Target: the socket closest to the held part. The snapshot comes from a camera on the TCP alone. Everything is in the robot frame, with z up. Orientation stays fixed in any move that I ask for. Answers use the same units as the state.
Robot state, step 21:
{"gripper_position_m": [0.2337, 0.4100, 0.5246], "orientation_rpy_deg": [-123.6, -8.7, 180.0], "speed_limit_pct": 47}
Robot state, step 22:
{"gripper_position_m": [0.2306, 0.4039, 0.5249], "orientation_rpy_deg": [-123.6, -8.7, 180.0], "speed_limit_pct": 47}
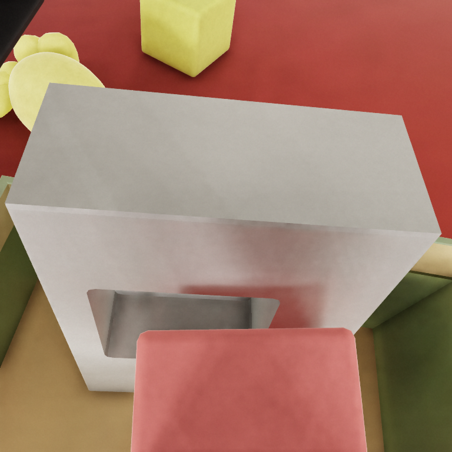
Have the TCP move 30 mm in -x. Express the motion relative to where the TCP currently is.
[-0.0300, 0.0000, 0.0000]

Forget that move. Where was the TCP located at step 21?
[0.2337, 0.4100, 0.5246]
